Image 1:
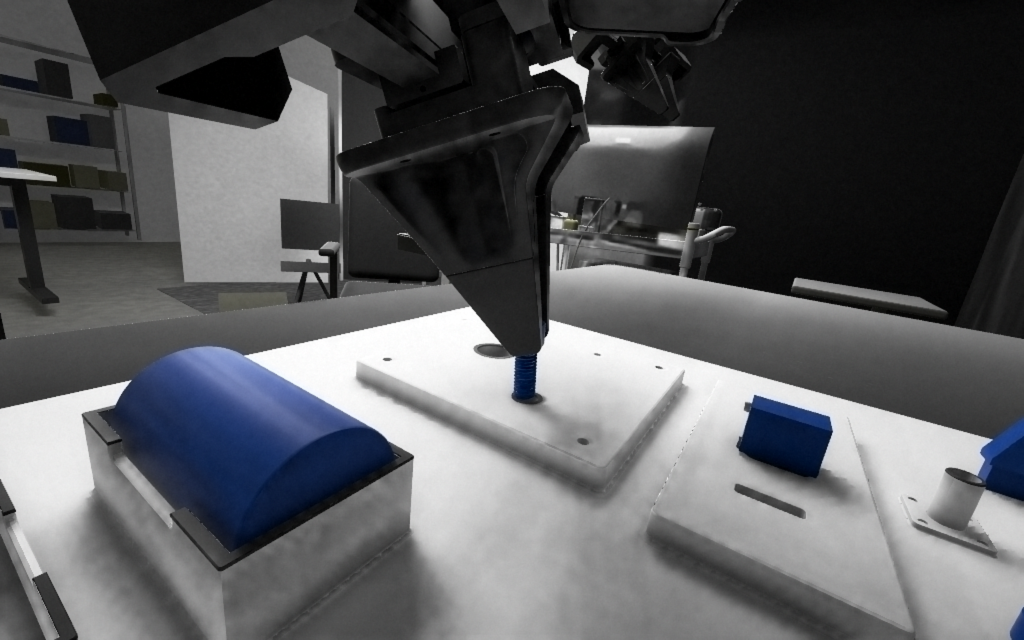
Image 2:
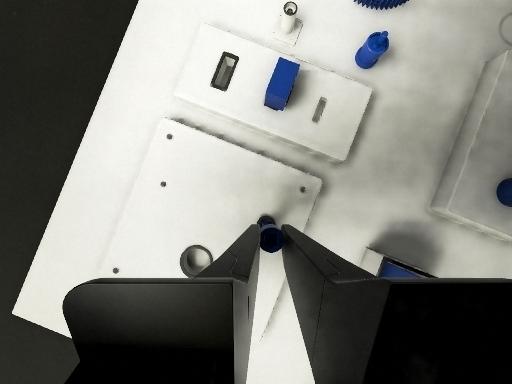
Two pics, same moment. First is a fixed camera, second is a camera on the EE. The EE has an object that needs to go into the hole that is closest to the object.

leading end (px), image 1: (524, 395)
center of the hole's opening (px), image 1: (526, 396)
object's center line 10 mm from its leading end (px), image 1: (525, 370)
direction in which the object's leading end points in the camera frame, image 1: [-0.03, 0.96, 0.27]
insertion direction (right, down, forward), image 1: [-0.11, 0.96, 0.26]
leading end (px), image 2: (267, 226)
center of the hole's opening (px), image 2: (266, 225)
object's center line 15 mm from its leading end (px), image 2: (269, 233)
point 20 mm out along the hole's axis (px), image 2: (267, 230)
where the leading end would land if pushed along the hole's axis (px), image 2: (267, 226)
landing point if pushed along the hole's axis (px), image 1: (523, 397)
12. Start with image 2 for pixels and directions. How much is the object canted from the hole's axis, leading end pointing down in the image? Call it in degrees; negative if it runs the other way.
-4
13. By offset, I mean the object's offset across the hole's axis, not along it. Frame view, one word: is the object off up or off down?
down
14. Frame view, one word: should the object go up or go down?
up
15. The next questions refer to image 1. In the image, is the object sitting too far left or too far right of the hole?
Left
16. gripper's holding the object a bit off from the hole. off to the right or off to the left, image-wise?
to the left
